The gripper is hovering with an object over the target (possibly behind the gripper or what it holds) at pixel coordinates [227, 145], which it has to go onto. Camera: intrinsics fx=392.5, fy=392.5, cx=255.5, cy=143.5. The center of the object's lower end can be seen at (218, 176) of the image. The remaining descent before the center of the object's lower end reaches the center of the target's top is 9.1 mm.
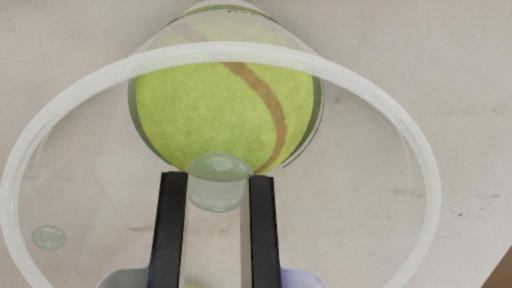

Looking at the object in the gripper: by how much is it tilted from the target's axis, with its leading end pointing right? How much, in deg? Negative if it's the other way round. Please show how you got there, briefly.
Leading end at (218, 176)
10 mm back along its center line: (218, 200)
If it were straight, that would be at (218, 200)
The difference has a component of 0.0 px left
At about 3.67 px/mm, that's 0.0 / 3.67 = 0.0 mm
Its rear end leans asin(0.0 / 10) = 0° that way
Answer: 0

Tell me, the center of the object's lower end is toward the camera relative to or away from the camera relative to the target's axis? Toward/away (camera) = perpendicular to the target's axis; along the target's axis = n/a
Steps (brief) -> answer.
Leading end at (218, 176), target at (227, 145)
Gap along the axis ≈ 9.1 mm
Pushed straight on, it lands at (218, 158)
Its miss has a component of 12.0 px away from the camera
Scale that way ≈ 2.6 px/mm
Offset = 12.0 / 2.6 = 4.6 mm
Answer: Away

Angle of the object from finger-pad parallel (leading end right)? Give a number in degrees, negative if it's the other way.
0
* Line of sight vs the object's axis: 39 deg
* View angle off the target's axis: 35 deg
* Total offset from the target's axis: 5.4 mm
